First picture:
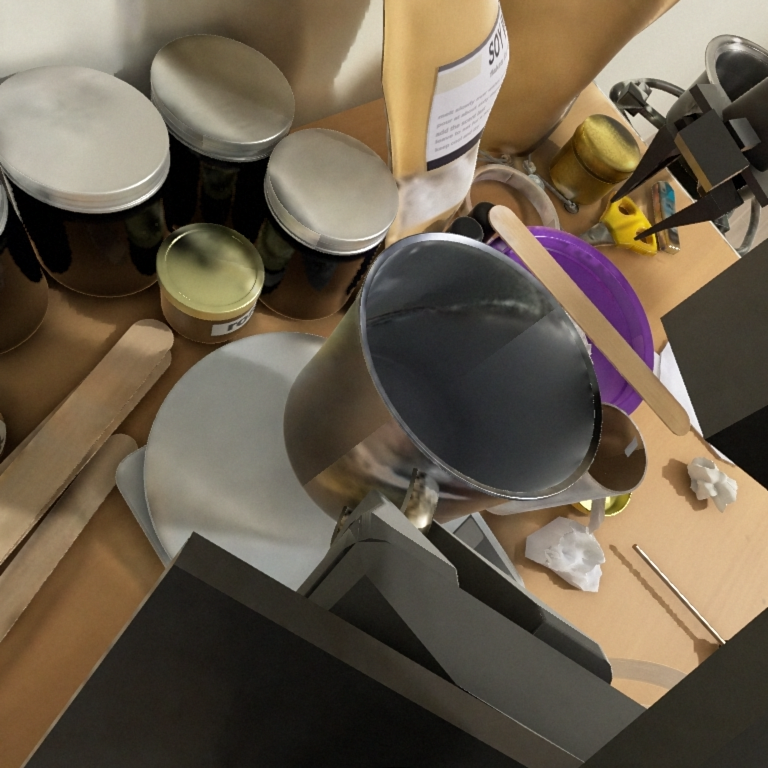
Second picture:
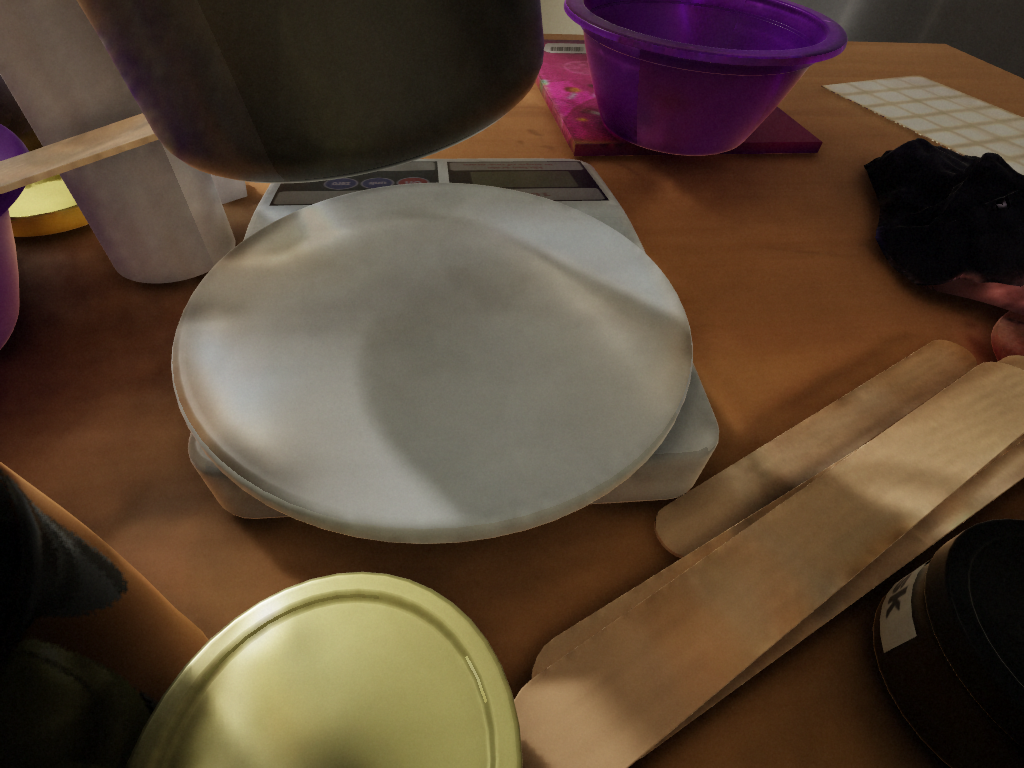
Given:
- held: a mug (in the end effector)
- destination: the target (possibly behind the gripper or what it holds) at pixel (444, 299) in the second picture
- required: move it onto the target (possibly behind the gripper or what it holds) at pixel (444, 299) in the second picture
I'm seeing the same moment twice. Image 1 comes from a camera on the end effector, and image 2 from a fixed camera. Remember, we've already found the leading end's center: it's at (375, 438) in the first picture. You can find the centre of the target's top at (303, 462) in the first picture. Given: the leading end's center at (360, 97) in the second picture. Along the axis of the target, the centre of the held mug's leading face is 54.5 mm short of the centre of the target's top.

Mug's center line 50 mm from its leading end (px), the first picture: (434, 395)
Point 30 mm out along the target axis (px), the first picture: (316, 450)
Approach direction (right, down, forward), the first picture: [-0.36, 0.33, 0.87]
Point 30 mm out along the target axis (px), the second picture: (440, 211)
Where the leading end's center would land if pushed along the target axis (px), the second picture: (386, 276)
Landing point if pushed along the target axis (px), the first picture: (342, 461)
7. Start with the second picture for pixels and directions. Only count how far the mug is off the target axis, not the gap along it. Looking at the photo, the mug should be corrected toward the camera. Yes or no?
Yes
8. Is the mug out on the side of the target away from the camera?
Yes
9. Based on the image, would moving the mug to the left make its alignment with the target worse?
Yes
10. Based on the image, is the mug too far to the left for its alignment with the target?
Yes
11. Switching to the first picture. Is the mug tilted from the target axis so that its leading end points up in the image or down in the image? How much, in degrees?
Down, 7°
